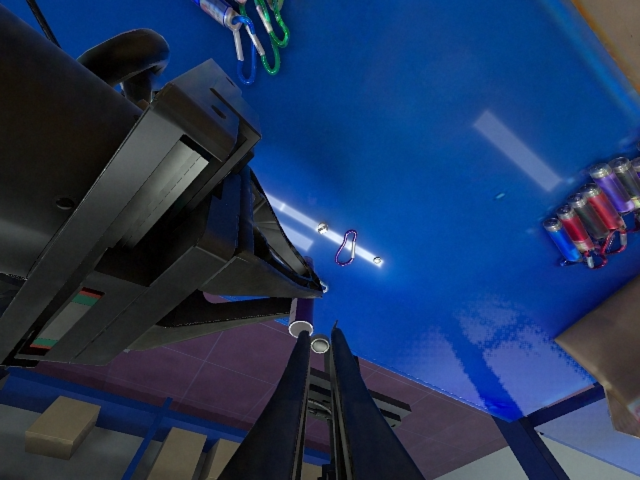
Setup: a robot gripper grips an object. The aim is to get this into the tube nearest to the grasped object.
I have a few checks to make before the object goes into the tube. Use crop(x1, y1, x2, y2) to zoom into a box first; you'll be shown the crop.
crop(280, 270, 380, 370)
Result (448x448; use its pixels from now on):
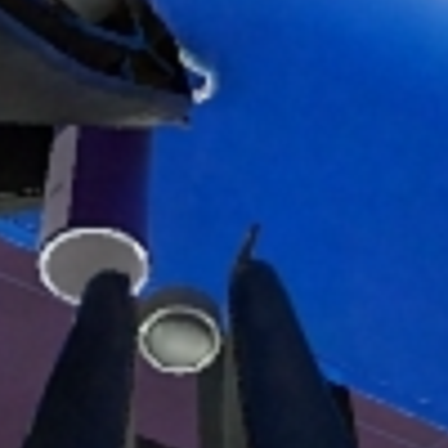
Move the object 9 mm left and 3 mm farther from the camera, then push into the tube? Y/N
No. Swing the object's back end 9° farther from the camera, pivoting on its leading end. Then make that move, and push it straight in.
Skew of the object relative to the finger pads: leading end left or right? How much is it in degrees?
Unclear from this view: probably between 24° left and 5° right. I'd look again from closer, or from another side.
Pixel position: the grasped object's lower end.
(179, 317)
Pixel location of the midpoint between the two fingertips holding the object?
(181, 304)
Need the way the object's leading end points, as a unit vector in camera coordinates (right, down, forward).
[0.01, -0.31, 0.95]
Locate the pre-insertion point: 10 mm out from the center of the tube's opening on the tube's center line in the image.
(86, 348)
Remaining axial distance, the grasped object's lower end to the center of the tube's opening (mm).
8 mm
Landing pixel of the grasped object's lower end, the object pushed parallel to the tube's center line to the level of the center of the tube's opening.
(179, 251)
